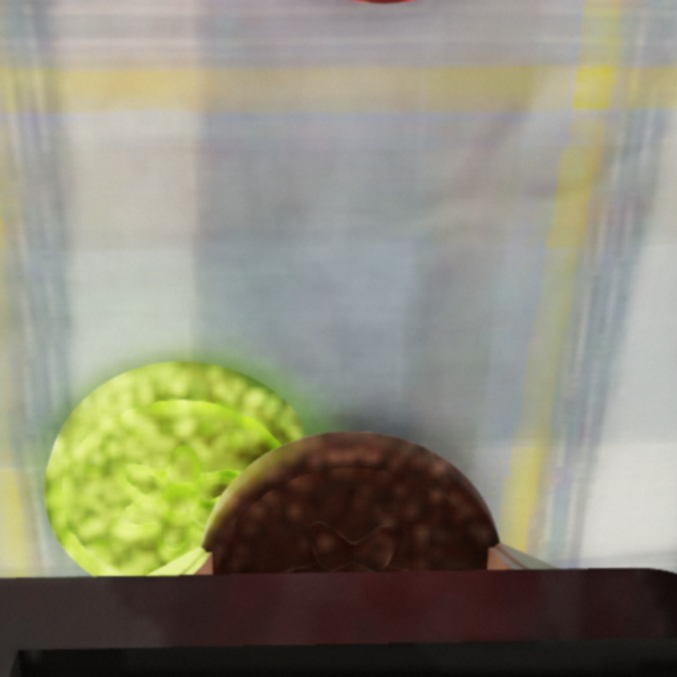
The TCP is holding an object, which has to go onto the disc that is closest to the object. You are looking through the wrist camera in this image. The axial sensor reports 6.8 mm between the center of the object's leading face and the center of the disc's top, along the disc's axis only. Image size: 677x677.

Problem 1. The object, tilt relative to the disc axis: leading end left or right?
Right
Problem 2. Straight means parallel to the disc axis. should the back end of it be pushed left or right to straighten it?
right
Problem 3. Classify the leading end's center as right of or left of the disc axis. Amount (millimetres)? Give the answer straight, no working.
28 mm right
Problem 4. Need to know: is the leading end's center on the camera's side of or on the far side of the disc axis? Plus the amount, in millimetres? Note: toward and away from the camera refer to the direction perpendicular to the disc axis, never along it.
4 mm to the far side
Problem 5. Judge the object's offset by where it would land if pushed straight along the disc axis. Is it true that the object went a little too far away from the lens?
Yes
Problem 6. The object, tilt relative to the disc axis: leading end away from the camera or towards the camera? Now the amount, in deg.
13 deg away
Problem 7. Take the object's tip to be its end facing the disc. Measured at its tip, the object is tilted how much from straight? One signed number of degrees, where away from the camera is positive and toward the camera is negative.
+13°
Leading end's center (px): (350, 556)
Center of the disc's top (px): (177, 501)
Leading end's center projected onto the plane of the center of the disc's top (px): (348, 518)
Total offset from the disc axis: 28 mm
